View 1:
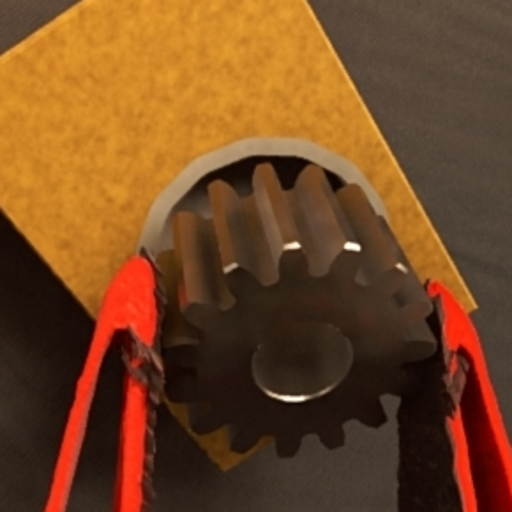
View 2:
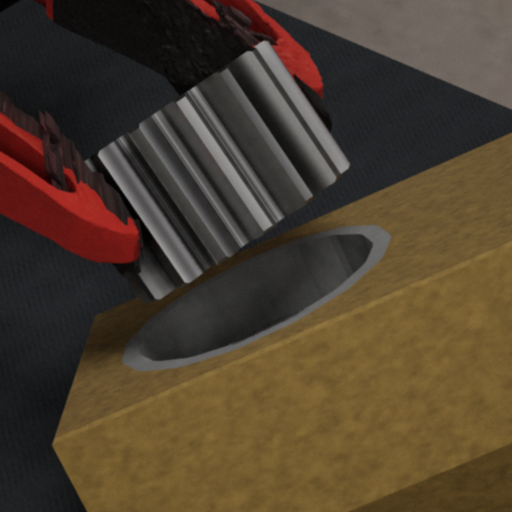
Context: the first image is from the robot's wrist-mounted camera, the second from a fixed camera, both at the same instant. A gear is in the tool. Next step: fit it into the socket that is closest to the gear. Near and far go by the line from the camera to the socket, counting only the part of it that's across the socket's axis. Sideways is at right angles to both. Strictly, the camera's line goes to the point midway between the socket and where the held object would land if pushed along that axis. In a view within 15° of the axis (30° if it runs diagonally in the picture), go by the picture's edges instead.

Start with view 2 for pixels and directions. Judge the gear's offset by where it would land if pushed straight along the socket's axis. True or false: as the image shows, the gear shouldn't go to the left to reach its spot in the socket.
False
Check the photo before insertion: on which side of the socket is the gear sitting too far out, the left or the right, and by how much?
The right, 3 mm
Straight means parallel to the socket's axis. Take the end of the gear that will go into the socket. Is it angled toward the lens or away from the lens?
Toward the lens
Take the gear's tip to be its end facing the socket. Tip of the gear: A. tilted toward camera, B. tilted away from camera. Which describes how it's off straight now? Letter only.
A
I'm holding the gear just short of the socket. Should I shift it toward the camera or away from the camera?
I should shift it away from the camera.
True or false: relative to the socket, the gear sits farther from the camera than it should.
False
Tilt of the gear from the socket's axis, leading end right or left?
Right
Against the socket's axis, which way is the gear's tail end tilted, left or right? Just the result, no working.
Left
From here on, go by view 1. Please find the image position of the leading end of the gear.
(275, 268)
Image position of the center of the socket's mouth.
(268, 266)
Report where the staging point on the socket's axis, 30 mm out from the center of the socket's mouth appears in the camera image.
(303, 334)
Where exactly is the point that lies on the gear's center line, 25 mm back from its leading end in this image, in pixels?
(301, 359)
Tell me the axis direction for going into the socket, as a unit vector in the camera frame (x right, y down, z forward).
[-0.19, -0.35, 0.92]
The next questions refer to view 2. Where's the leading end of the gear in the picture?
(247, 234)
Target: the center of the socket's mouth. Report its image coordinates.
(255, 295)
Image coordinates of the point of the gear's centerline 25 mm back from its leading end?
(164, 112)
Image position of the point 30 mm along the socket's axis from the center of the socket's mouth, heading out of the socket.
(180, 140)
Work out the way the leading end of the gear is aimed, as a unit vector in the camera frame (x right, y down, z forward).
[0.56, 0.82, 0.11]
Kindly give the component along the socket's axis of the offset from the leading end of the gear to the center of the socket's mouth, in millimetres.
11 mm
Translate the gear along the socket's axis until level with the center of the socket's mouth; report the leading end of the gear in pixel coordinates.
(274, 289)
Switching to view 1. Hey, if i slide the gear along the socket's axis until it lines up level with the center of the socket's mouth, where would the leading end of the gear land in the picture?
(264, 248)
